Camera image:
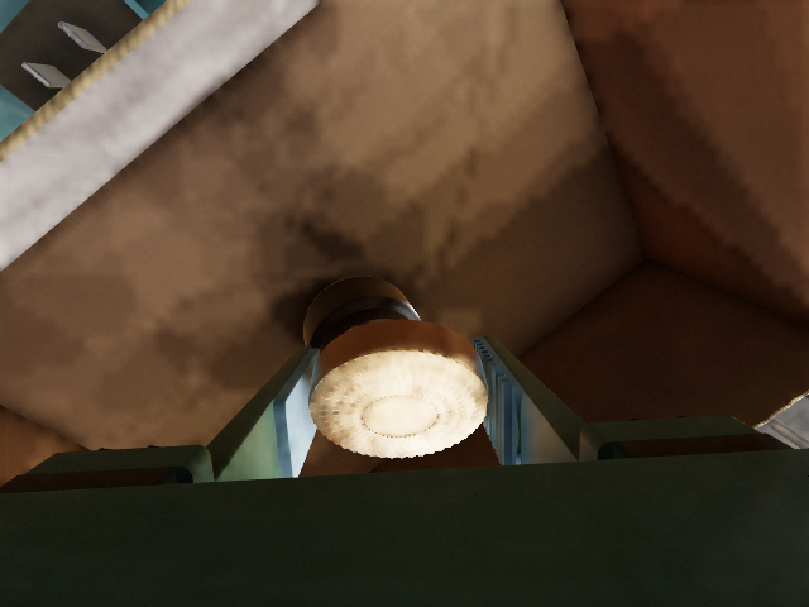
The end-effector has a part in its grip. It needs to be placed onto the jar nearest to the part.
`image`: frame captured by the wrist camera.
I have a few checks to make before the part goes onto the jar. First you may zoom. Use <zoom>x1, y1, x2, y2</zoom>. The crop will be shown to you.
<zoom>240, 130, 590, 480</zoom>
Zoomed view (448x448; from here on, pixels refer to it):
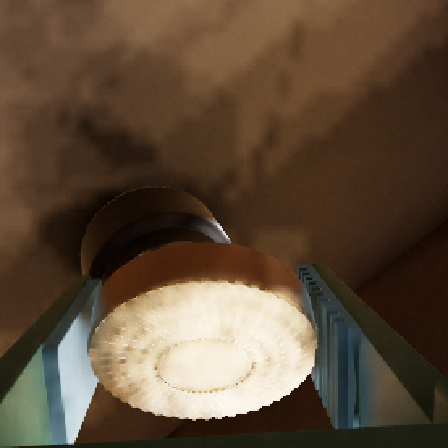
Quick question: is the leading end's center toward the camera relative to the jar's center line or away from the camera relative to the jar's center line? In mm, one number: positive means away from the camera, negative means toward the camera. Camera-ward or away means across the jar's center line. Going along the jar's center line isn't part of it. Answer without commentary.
-20
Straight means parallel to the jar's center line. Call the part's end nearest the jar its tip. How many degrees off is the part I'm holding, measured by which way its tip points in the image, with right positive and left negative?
18°
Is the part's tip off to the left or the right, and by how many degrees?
The right, 18°
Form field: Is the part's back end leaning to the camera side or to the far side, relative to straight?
The back end leans 9° to the far side.
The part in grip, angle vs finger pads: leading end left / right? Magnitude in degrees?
0°
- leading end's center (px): (202, 320)
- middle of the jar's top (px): (174, 303)
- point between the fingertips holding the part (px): (202, 311)
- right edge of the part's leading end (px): (310, 299)
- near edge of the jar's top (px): (148, 248)
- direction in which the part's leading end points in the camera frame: [-0.04, -0.65, 0.76]
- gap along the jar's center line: 38 mm
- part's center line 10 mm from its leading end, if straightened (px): (214, 345)
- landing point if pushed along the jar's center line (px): (168, 249)
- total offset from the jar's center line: 21 mm
